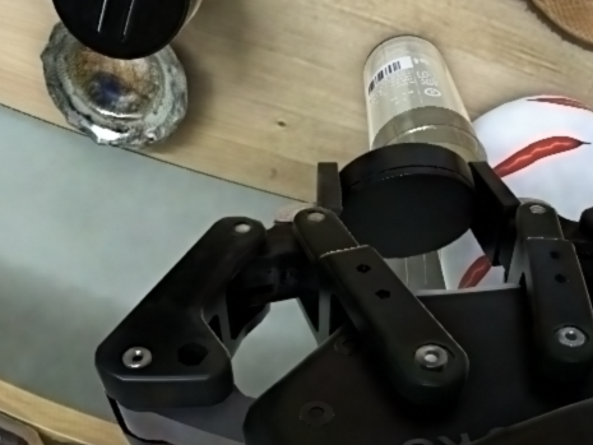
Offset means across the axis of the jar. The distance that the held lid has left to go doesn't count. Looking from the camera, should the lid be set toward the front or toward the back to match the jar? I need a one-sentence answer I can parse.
It should be set toward the back.
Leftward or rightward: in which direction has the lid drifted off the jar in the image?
Leftward
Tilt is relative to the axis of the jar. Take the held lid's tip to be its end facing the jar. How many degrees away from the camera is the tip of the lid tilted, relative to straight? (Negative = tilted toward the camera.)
-10°
